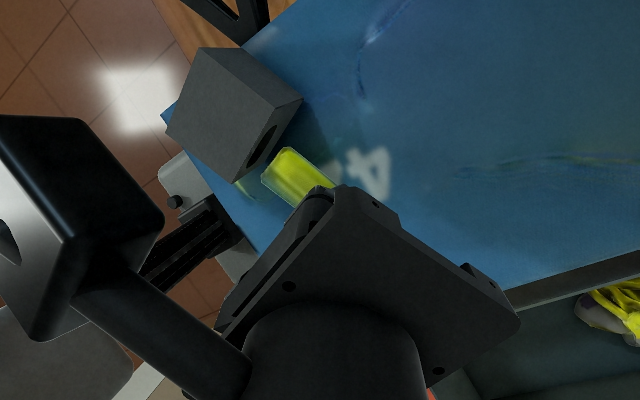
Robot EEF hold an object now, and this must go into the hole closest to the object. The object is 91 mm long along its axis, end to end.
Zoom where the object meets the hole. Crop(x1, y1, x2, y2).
crop(210, 90, 320, 200)
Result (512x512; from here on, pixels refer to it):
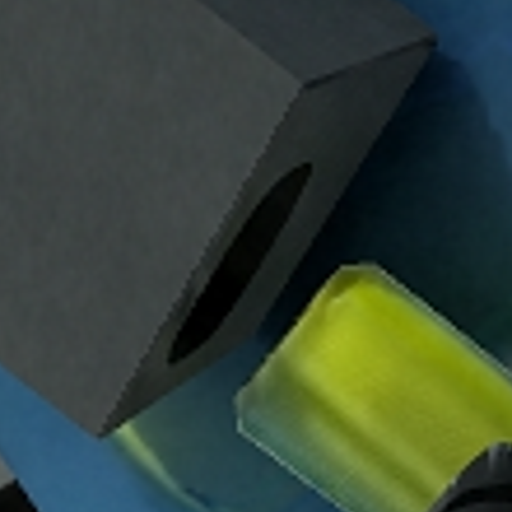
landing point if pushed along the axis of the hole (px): x=227, y=287
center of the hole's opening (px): x=239, y=266
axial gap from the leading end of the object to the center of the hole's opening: 9.1 mm
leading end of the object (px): x=286, y=333
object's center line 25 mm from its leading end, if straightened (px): x=448, y=461
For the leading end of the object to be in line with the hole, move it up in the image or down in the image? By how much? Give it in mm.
up, 2.9 mm
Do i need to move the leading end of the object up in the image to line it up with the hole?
yes
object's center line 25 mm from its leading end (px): x=446, y=459
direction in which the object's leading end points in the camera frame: [-0.77, -0.60, -0.21]
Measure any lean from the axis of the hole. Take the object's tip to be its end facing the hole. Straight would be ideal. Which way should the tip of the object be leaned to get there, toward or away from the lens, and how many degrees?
Away from the lens, 11°
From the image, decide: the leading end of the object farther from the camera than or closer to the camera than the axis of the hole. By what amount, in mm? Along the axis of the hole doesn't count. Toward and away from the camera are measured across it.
Hard to tell from this view: somewhere between 4.0 mm closer and 7.0 mm farther. I'd look again from closer, or from another side.
